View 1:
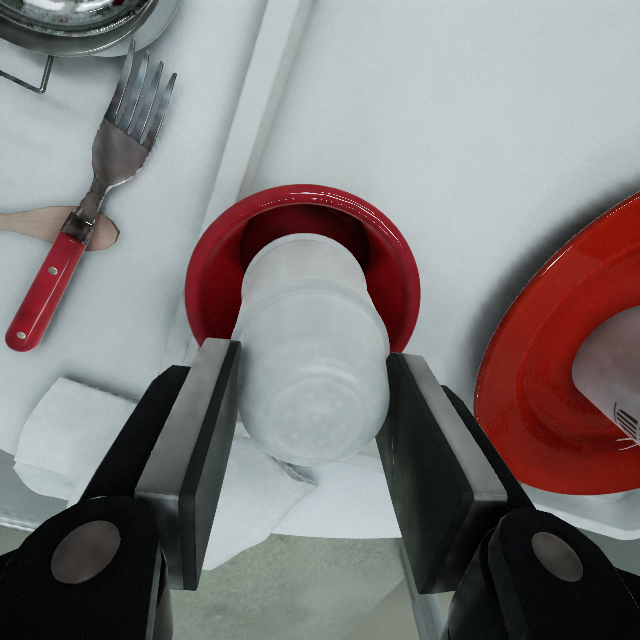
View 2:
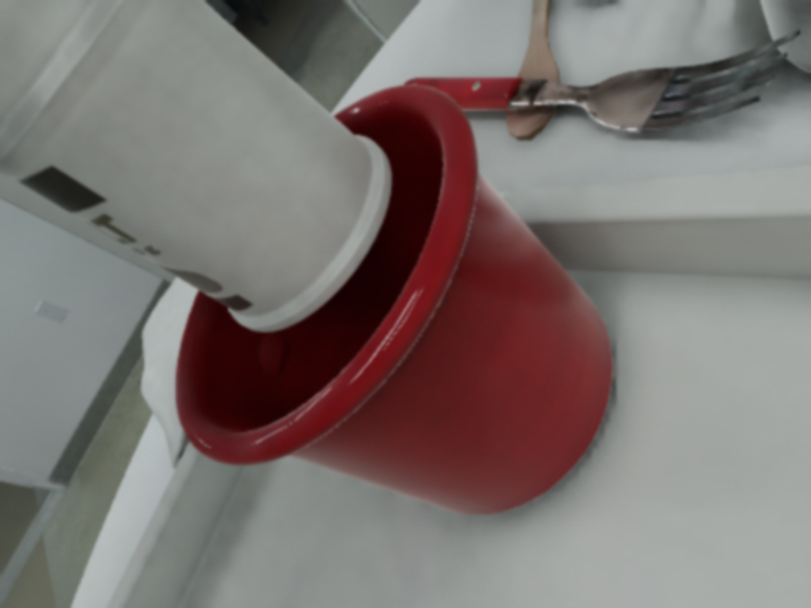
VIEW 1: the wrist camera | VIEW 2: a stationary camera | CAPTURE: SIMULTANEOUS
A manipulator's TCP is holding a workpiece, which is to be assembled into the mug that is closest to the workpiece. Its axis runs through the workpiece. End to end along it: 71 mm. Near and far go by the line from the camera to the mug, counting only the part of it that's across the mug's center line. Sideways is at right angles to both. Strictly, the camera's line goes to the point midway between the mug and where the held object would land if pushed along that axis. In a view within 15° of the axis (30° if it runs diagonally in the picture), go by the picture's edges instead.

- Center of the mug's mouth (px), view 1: x=303, y=310
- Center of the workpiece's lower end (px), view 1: x=304, y=295
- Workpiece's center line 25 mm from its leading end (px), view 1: x=307, y=321
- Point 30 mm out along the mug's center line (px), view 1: x=304, y=351
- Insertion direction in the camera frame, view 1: [-0.06, -0.45, 0.89]
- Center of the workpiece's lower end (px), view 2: x=307, y=232
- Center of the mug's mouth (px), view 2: x=296, y=249
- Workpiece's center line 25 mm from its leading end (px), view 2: x=202, y=156
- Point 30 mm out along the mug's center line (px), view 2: x=169, y=167
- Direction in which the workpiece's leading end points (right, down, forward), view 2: [0.61, 0.45, 0.66]
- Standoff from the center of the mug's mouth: 3.0 mm
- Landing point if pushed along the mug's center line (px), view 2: x=317, y=240
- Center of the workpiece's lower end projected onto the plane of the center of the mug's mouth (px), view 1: x=304, y=292
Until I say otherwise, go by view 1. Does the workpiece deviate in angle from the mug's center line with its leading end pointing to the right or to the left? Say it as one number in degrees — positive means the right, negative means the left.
-1
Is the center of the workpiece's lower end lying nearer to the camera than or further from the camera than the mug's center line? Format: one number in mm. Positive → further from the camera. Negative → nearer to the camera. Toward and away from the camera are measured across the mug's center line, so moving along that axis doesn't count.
-7.4
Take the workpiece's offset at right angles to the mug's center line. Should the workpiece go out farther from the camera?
Yes
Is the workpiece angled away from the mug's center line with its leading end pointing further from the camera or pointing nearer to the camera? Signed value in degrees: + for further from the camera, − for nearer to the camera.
4
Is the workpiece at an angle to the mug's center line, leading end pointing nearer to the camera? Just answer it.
No
